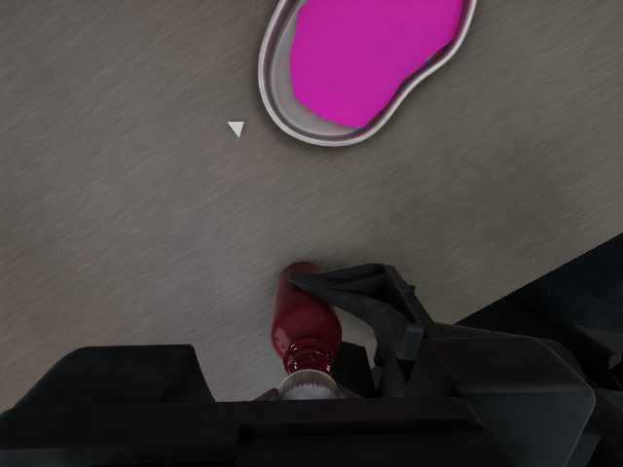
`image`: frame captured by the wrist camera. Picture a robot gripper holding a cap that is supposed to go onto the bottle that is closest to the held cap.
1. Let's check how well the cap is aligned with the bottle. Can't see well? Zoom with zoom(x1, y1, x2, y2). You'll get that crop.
zoom(230, 277, 420, 467)
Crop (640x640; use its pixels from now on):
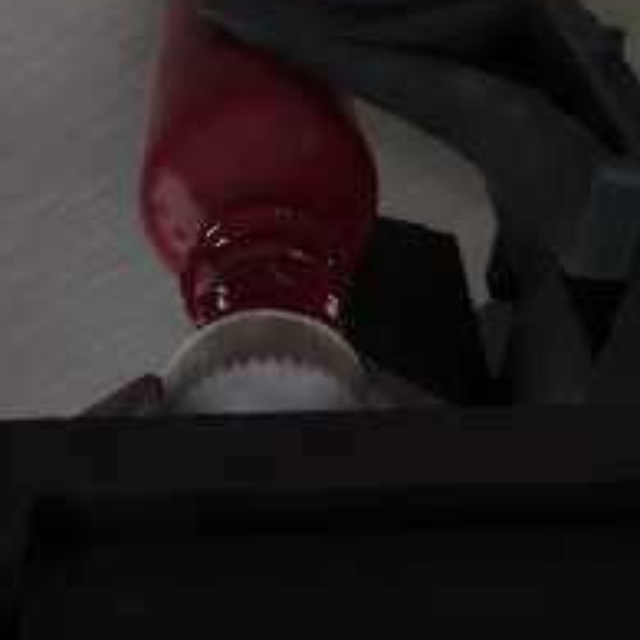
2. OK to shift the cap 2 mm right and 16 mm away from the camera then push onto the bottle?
Yes. It's already straight, so go ahead.
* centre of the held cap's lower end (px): (263, 397)
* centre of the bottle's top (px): (271, 358)
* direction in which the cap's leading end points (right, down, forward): [-0.04, -0.23, 0.97]
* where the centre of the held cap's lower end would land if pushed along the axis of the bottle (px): (256, 282)
